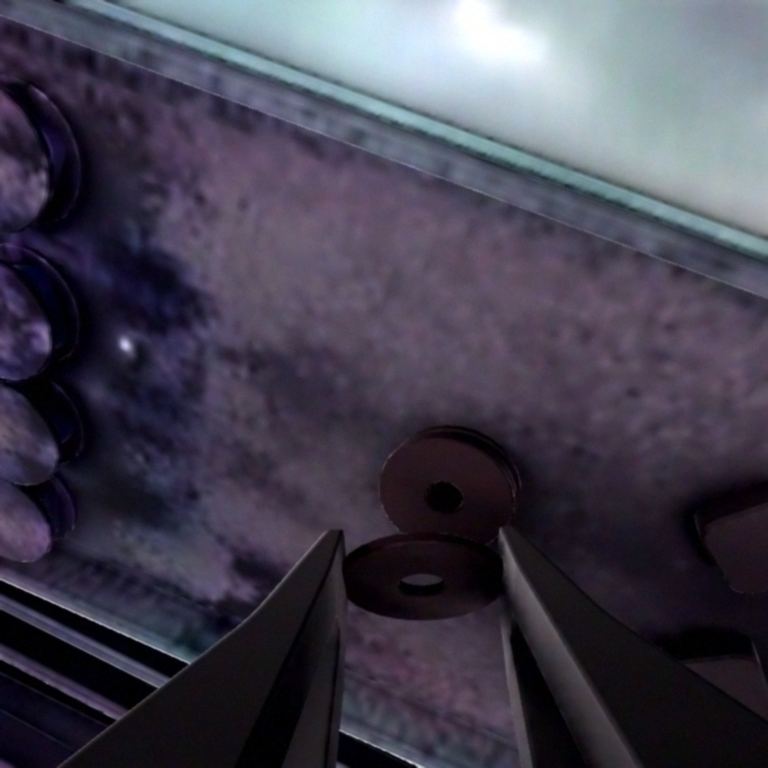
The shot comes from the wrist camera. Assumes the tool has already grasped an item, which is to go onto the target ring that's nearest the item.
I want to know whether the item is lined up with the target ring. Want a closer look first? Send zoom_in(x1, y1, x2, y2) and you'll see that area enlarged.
zoom_in(250, 330, 670, 750)
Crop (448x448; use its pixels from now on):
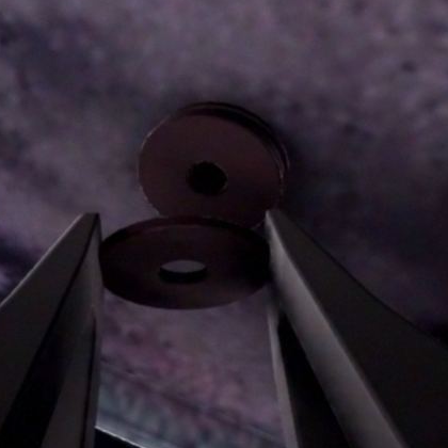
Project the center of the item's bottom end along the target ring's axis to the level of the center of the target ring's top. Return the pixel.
(208, 169)
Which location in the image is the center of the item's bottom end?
(183, 260)
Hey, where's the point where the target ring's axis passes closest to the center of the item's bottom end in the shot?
(182, 271)
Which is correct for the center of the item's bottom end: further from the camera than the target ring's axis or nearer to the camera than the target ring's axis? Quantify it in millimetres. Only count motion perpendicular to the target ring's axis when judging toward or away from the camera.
2.4 mm nearer
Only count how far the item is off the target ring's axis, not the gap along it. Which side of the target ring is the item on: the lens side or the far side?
the lens side
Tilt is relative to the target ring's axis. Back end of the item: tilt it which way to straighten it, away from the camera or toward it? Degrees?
Toward the camera, 18°
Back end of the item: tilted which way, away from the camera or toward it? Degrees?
Away from the camera, 18°
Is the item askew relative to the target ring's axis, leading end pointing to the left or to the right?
left
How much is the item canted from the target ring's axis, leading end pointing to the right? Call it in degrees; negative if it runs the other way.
-16
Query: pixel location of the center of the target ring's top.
(206, 179)
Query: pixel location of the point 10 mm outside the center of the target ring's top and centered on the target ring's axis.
(198, 210)
